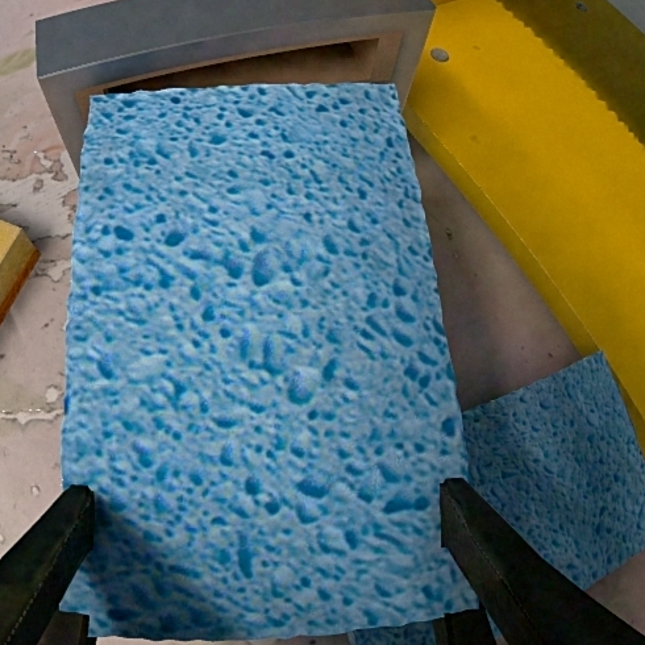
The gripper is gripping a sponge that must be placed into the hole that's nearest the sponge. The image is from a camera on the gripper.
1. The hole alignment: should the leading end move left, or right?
right
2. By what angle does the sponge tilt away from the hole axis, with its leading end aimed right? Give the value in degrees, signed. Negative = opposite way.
13
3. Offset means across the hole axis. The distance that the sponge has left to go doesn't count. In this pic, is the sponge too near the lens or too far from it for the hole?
Too near
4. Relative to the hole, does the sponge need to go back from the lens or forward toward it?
Back from the lens, 4.6 mm.
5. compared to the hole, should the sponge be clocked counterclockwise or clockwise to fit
clockwise
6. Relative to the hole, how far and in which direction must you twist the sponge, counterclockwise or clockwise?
Twist it 2° clockwise.
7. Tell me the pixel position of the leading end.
[243, 103]
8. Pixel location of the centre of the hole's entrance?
[247, 79]
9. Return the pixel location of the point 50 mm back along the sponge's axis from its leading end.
[254, 286]
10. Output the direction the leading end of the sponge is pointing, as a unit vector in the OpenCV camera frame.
[-0.04, -0.91, 0.41]
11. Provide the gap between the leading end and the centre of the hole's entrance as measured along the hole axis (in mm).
11.7 mm
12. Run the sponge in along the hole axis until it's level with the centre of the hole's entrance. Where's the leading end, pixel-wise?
[231, 73]
